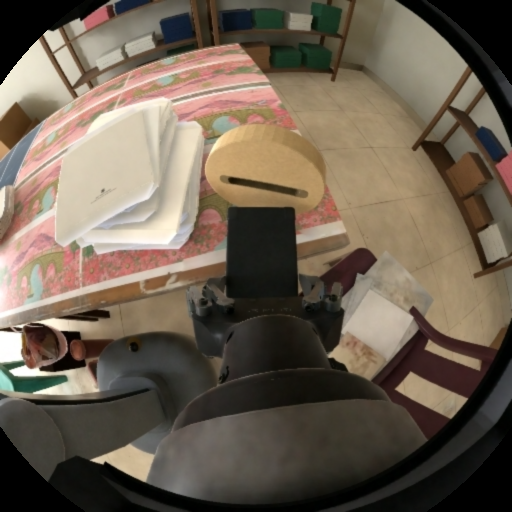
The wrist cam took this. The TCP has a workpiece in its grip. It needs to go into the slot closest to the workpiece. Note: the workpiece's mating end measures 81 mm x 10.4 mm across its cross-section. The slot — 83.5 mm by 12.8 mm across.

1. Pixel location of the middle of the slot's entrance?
(263, 185)
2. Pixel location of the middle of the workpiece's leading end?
(261, 206)
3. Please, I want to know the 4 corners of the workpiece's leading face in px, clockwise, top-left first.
(228, 205), (294, 205), (293, 208), (228, 208)
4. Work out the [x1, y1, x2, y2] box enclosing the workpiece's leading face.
[228, 205, 294, 208]
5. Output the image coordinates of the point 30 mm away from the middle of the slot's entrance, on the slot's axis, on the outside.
(257, 207)
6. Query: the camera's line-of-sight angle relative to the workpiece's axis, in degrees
64°
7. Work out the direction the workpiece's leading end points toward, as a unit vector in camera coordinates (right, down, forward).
[-0.01, -0.98, 0.22]
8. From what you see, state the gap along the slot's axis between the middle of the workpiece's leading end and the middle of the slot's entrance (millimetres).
15 mm
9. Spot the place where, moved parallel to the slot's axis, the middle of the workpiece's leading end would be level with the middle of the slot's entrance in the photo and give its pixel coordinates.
(263, 196)
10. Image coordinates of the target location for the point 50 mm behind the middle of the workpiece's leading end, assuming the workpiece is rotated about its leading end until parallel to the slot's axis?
(251, 245)
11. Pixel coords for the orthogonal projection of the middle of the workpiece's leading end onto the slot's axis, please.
(260, 196)
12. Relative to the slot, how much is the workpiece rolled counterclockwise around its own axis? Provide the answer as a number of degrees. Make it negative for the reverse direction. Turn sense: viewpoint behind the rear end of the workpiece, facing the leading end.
-1
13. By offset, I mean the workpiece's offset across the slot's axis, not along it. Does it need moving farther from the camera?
No.
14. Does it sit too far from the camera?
Yes.
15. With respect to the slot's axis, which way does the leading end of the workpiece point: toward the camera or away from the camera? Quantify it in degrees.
toward, 3°
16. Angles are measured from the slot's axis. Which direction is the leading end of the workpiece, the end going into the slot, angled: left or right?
left
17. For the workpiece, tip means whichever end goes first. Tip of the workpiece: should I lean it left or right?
Right.
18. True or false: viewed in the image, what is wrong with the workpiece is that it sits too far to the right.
True
